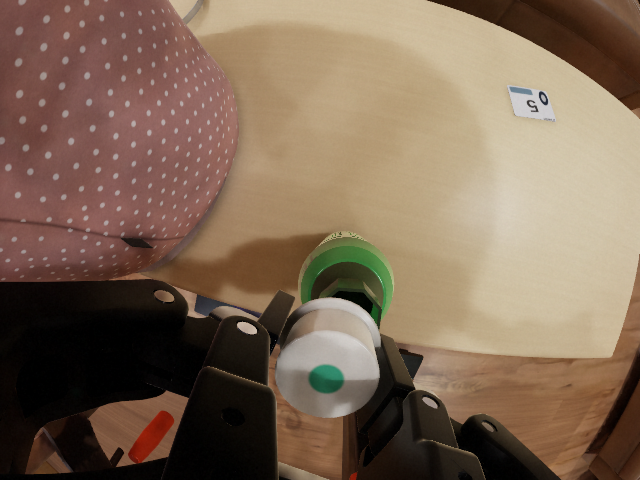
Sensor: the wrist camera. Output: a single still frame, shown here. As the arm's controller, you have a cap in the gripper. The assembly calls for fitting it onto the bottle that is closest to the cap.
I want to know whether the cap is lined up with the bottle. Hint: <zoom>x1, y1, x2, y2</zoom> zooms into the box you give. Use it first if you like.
<zoom>290, 260, 450, 420</zoom>
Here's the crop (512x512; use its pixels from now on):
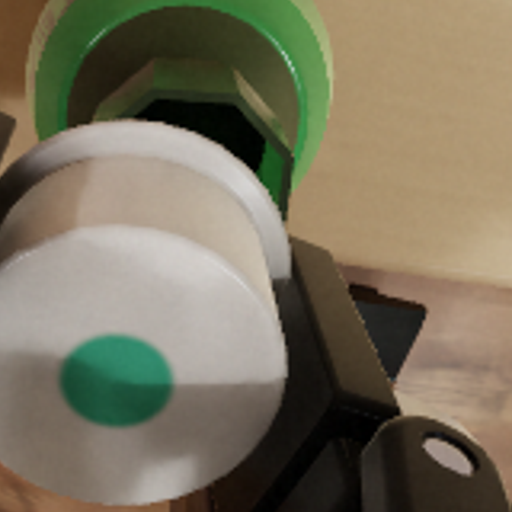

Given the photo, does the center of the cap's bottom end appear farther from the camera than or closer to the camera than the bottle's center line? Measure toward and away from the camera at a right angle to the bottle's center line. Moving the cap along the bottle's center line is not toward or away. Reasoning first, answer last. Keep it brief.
Leading end at [127, 271], bottle at [188, 189]
Gap along the axis ≈ 19.5 mm
Pushed straight on, it lands at [134, 210]
Its miss has a component of 21.6 px farther from the camera
Scale that way ≈ 7.04 px/mm
Offset = 21.6 / 7.04 = 3.1 mm
=> Farther
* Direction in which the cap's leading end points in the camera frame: [0.08, -0.06, 0.99]
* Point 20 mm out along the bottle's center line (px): [191, 250]
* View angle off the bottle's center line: 20°
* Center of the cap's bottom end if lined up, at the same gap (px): [191, 248]
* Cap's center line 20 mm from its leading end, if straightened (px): [117, 361]
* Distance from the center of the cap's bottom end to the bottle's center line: 7.6 mm
